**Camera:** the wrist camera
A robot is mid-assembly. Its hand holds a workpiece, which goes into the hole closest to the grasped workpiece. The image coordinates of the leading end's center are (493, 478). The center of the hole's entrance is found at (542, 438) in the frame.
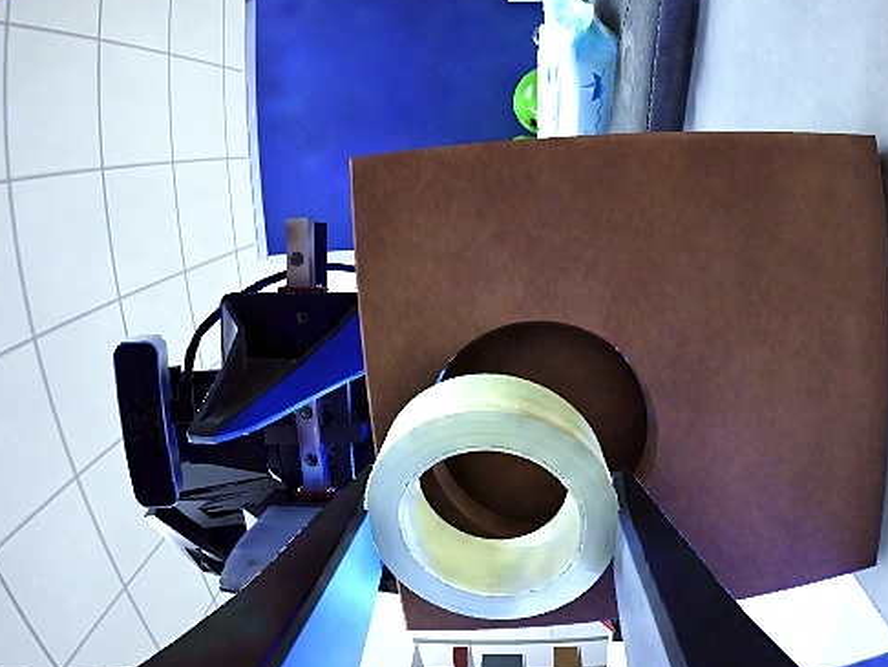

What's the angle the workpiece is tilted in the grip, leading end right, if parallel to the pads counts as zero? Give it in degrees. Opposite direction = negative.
-1.7
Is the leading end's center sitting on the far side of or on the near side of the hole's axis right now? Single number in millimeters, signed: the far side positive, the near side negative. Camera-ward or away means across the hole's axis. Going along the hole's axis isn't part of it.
7.6
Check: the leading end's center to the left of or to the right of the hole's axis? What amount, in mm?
9.5 mm left
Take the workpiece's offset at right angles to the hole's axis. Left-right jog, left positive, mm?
-9.5 mm
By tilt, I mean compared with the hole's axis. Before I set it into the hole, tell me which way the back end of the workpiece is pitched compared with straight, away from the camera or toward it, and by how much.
Away from the camera by 10.1°
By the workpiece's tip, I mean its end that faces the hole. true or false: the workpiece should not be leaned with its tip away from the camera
false
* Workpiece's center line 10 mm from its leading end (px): (491, 504)
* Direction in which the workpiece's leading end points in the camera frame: [-0.02, -0.23, 0.97]
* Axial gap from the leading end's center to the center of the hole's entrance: 4.4 mm
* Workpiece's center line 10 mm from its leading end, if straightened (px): (490, 496)
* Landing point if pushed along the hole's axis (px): (494, 471)
